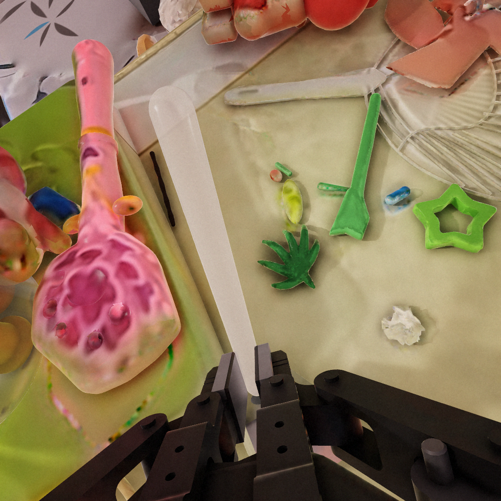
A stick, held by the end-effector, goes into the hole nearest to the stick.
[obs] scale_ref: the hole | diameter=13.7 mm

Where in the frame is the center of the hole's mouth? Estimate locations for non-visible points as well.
(263, 395)

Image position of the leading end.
(259, 393)

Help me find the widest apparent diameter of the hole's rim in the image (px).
28 px

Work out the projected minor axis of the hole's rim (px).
14 px

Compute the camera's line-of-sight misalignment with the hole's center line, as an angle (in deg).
63°

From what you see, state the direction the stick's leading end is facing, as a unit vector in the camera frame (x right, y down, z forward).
[0.28, 0.95, 0.15]

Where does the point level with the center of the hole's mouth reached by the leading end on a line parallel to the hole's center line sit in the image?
(260, 397)

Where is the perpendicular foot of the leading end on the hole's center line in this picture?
(262, 391)

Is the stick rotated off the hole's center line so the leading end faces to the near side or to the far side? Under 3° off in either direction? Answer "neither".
far side

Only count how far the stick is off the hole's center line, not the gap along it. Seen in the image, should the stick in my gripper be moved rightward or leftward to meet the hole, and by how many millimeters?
Rightward, 2 mm

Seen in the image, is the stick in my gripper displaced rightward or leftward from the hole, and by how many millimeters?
Leftward, 2 mm

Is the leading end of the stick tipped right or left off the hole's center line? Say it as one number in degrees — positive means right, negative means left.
-3
